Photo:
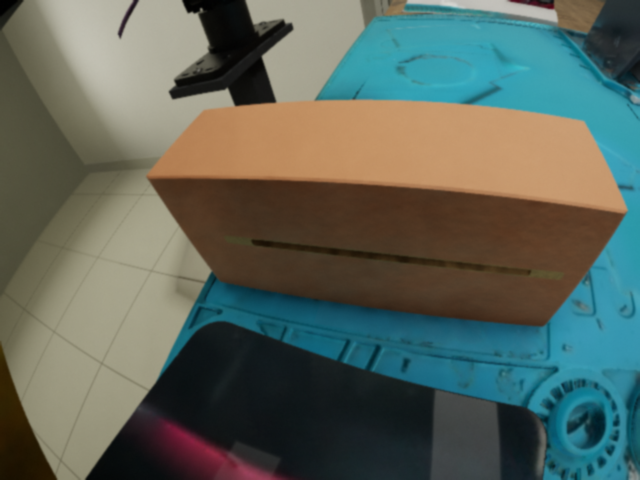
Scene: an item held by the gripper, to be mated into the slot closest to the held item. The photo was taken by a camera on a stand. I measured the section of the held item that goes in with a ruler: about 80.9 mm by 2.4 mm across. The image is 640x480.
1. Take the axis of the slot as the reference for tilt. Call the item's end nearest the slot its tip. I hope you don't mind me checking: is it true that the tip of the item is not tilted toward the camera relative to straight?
Yes
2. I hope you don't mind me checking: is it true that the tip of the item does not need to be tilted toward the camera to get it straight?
No
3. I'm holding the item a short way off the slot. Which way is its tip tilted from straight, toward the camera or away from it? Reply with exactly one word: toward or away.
away
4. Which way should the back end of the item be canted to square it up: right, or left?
It should be canted right.
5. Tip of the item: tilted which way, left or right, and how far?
8° to the right
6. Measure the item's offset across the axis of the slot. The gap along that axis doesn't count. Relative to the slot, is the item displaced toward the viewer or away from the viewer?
Toward the viewer
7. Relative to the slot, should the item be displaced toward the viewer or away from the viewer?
Away from the viewer
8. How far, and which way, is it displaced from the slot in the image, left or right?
1 mm right
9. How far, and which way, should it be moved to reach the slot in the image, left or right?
1 mm left
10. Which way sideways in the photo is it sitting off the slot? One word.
right
